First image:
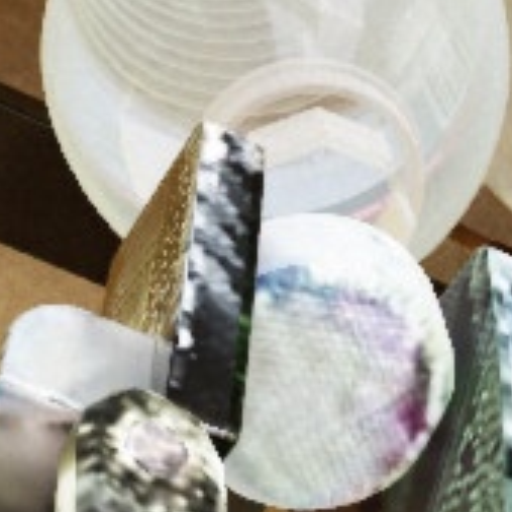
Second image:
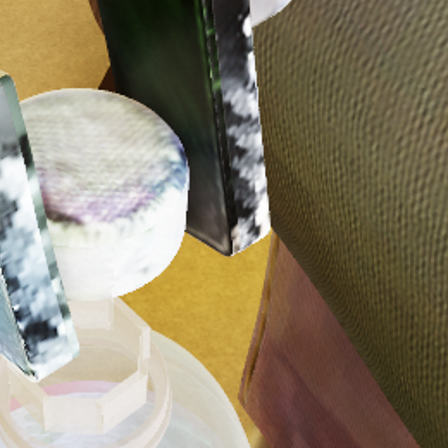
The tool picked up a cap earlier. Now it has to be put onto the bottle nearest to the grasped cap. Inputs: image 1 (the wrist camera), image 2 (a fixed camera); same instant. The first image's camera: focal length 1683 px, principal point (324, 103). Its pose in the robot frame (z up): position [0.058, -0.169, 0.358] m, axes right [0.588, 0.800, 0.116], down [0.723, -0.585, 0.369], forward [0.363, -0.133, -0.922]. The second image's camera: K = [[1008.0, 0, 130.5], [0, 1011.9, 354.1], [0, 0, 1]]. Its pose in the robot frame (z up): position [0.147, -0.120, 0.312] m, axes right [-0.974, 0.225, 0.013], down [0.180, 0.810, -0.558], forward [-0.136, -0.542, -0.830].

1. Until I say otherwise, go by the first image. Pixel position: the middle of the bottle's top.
(320, 224)
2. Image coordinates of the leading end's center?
(304, 338)
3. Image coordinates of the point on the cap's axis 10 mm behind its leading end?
(316, 390)
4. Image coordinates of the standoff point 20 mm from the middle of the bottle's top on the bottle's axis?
(343, 312)
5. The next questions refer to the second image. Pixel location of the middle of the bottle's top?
(79, 346)
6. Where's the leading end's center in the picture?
(80, 218)
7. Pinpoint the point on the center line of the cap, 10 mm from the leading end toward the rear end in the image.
(80, 162)
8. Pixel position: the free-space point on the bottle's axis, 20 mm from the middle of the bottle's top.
(74, 257)
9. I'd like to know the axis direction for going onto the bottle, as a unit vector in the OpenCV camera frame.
[-0.01, 0.56, 0.83]
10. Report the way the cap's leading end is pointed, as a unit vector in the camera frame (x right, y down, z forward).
[-0.04, 0.55, 0.83]
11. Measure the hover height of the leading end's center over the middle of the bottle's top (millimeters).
23 mm
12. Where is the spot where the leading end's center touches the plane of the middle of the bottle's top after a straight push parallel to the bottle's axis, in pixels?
(85, 322)
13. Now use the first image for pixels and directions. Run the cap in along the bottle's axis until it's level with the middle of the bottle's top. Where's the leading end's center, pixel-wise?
(283, 235)
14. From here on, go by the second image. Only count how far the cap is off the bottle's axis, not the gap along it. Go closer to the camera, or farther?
Closer.
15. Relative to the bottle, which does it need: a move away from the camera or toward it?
toward
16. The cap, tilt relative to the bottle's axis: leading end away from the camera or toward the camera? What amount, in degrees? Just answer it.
away, 0.6°
